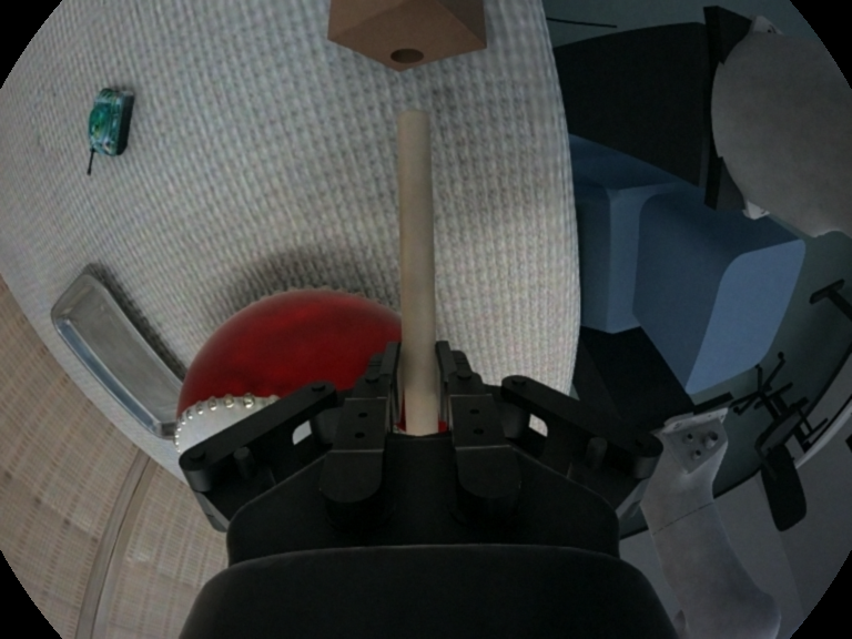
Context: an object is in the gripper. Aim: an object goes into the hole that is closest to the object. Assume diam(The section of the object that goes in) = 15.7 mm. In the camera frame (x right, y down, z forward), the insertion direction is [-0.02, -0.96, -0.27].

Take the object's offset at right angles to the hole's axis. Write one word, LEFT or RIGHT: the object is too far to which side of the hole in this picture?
RIGHT
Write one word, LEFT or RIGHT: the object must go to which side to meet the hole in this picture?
LEFT
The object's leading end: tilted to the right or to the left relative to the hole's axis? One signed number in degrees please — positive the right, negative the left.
-0.4
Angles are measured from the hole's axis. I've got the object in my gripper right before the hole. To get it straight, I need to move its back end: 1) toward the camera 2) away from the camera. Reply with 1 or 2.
2
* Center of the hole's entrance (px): (407, 56)
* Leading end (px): (413, 114)
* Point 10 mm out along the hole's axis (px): (407, 72)
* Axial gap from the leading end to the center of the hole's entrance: 35 mm
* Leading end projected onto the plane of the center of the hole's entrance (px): (412, 55)
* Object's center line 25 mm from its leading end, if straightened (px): (414, 163)
